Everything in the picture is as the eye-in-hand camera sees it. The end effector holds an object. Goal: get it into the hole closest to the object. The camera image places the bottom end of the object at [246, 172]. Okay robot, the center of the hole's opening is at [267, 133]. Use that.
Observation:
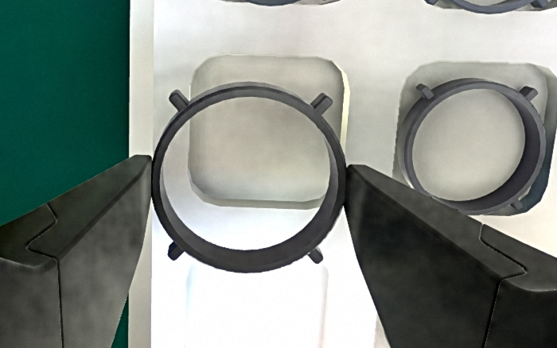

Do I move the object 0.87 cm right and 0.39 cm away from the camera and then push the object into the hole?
Yes. It's already straight, so go ahead.
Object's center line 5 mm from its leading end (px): [248, 179]
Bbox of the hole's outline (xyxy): [185, 51, 353, 211]
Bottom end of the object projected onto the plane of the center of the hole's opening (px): [238, 129]
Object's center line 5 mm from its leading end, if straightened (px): [247, 180]
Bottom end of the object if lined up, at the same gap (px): [284, 177]
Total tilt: 0°
